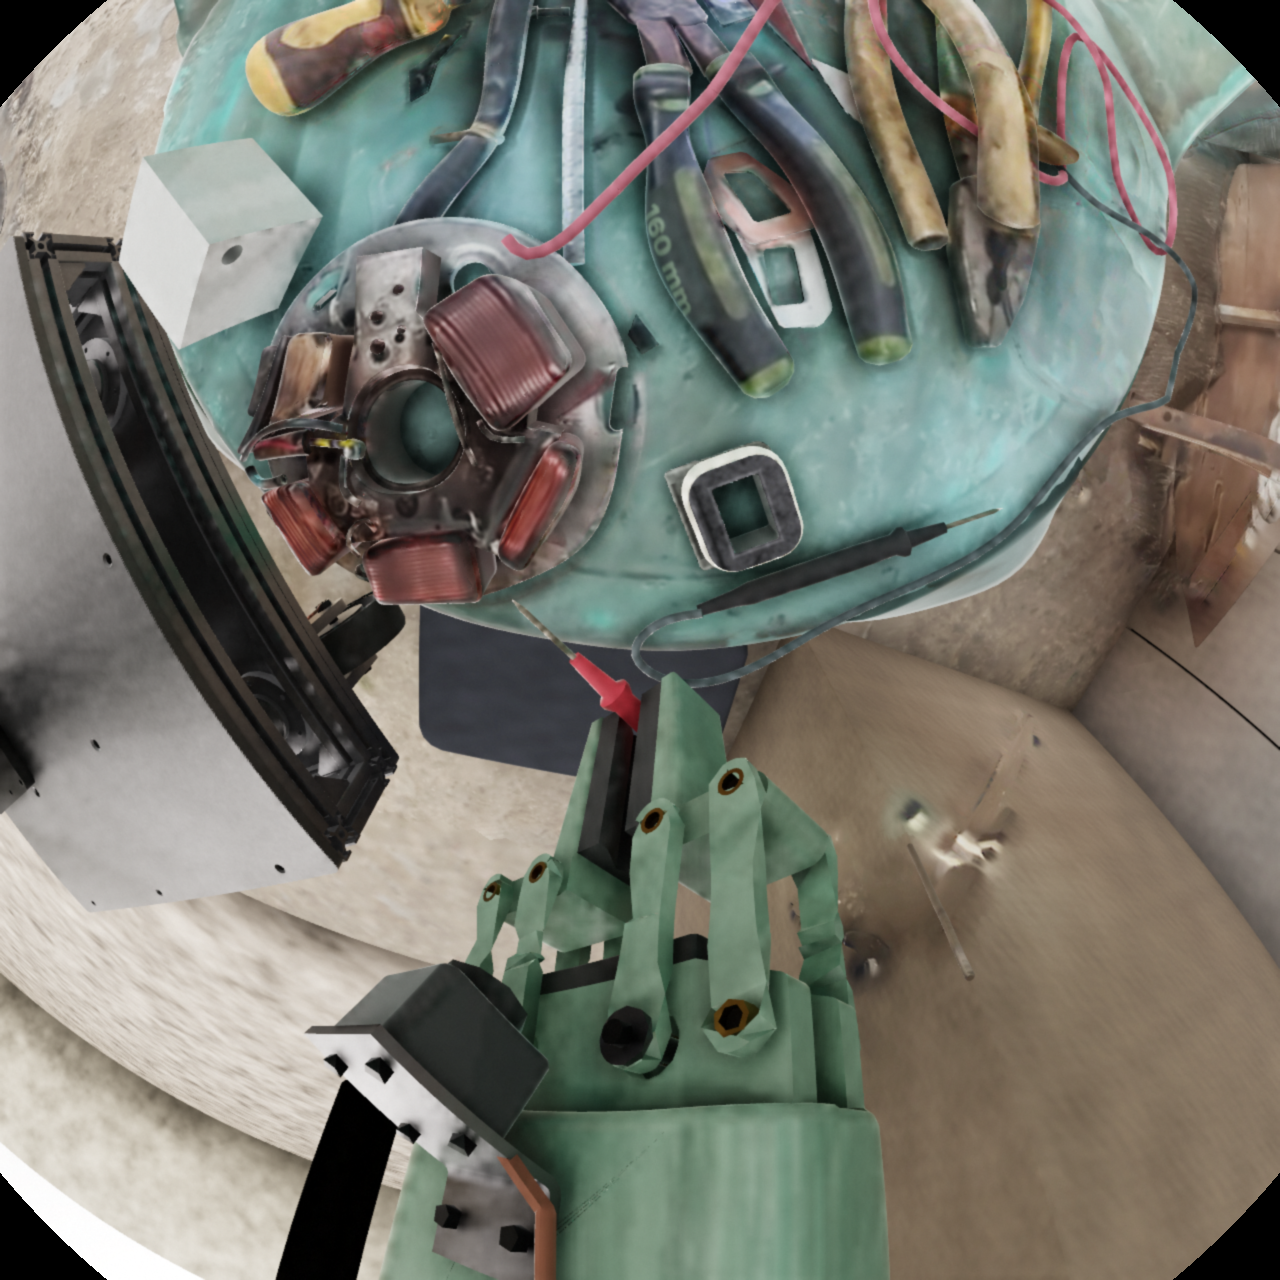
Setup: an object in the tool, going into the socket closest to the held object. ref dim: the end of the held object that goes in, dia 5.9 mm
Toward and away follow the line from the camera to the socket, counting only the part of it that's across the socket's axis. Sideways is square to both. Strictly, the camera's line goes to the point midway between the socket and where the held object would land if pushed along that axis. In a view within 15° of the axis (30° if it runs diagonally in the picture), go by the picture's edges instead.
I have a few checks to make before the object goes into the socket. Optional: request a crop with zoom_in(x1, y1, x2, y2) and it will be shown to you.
zoom_in(120, 120, 690, 690)
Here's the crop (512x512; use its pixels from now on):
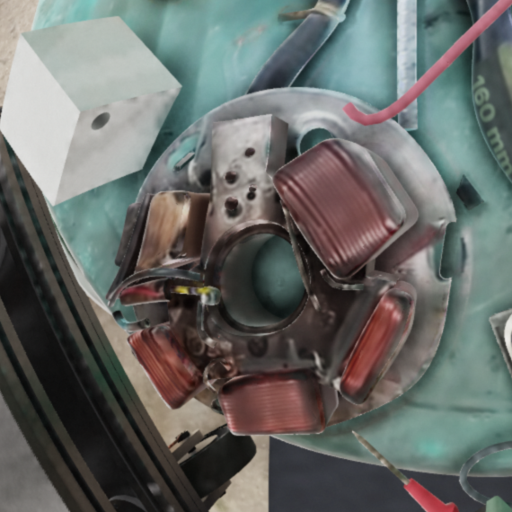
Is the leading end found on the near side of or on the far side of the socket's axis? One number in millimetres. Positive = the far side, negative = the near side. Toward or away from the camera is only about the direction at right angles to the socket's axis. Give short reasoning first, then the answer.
Leading end at (351, 429), socket at (100, 121)
Gap along the axis ≈ 126.5 mm
Pushed straight in, it lands at (100, 135)
Its miss has a component of 11.2 px to the far side
Scale that way ≈ 1.65 px/mm
Offset = 11.2 / 1.65 = 6.8 mm
Answer: 6.8
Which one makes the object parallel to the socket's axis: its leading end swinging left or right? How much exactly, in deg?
right, 5°
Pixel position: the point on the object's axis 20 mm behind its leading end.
(398, 474)
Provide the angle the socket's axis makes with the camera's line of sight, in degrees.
54°
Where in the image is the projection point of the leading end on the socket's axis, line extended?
(360, 426)
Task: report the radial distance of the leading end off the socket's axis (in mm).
7.3 mm
